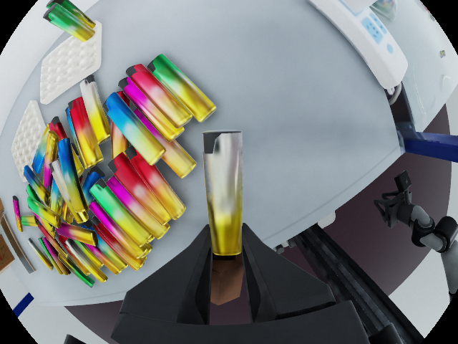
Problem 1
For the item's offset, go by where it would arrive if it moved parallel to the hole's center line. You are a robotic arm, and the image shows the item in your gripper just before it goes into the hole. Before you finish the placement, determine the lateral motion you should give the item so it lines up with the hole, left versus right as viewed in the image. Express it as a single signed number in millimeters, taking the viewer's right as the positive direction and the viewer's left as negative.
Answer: -4.5 mm
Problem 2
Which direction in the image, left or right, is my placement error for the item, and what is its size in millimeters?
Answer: Right, 4.5 mm
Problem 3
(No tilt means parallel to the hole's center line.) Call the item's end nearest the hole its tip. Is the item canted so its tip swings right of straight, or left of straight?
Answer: Right
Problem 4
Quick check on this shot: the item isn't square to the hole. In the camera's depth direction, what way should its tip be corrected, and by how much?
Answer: Toward the camera, 8°
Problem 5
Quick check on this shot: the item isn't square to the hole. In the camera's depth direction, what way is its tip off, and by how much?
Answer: Away from the camera, 8°
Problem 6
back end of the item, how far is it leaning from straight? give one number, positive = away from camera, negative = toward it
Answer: -8°
